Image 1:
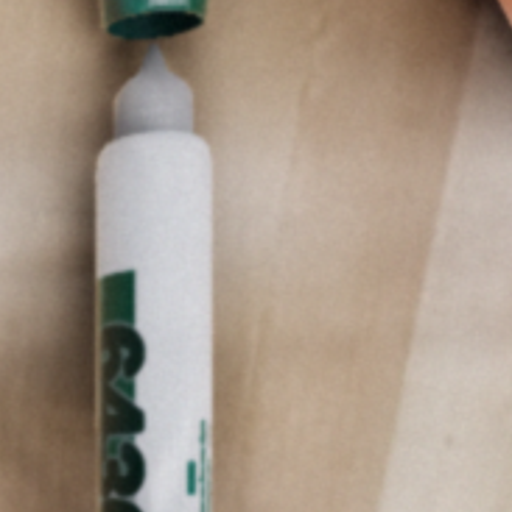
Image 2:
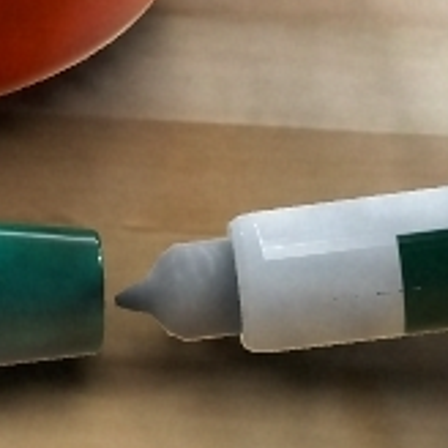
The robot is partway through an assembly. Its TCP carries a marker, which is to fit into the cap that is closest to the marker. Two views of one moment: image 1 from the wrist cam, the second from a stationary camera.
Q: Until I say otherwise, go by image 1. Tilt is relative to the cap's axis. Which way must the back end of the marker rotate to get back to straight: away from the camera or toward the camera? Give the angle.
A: Away from the camera, 8°

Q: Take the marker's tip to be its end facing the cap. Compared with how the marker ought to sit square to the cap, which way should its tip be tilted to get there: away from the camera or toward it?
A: Toward it

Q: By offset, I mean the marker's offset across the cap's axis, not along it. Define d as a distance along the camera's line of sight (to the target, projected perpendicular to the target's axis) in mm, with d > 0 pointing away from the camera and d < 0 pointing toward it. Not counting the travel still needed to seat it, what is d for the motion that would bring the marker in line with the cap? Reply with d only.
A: -1.8
